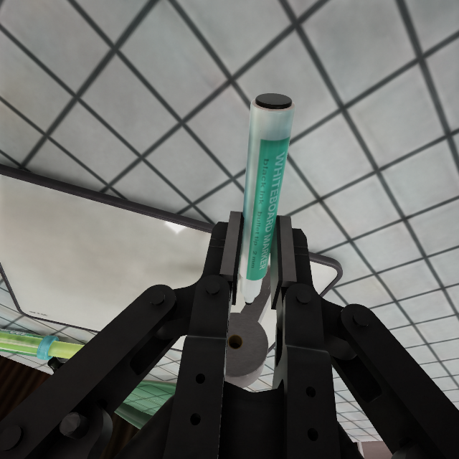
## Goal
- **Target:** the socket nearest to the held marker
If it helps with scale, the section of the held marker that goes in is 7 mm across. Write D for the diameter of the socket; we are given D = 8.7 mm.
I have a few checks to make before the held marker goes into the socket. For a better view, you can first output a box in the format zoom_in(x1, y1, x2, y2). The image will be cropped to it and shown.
zoom_in(190, 260, 300, 370)
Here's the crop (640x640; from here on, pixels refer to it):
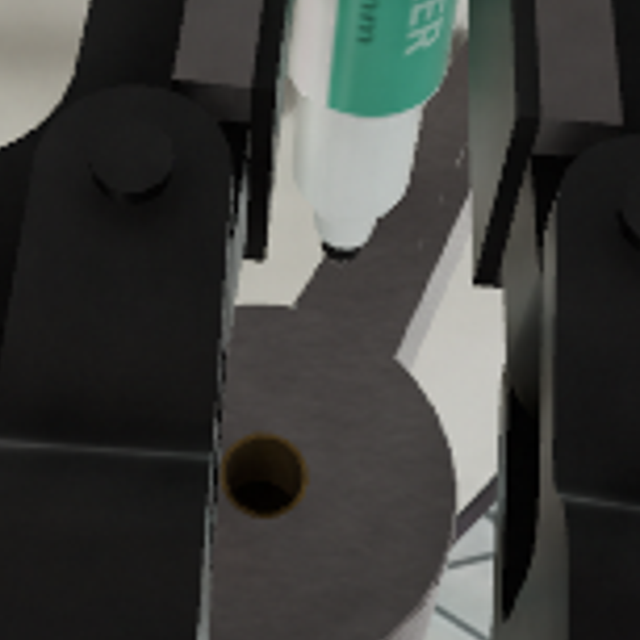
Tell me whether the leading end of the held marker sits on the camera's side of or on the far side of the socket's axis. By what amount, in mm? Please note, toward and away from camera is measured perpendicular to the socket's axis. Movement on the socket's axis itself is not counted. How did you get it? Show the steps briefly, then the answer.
Leading end at (339, 259), socket at (264, 474)
Gap along the axis ≈ 22.1 mm
Pushed straight in, it lands at (325, 363)
Its miss has a component of 119.1 px away from the camera
Scale that way ≈ 8.29 px/mm
Offset = 119.1 / 8.29 = 14.4 mm
Answer: 14.4 mm to the far side
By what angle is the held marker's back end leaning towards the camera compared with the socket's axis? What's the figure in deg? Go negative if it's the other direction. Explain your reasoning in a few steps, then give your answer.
If it were straight, the held marker would be seen about 32° from end-on
It's seen about 33° from end-on
Its back end leans 33 - 32 = 1° away from the camera, so its leading end points towards the camera
Answer: -1
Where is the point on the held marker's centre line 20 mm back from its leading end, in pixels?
(352, 148)
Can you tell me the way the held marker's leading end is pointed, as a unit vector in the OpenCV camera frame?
[-0.02, 0.73, 0.68]
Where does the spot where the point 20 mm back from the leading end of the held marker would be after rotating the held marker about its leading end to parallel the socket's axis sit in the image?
(354, 149)
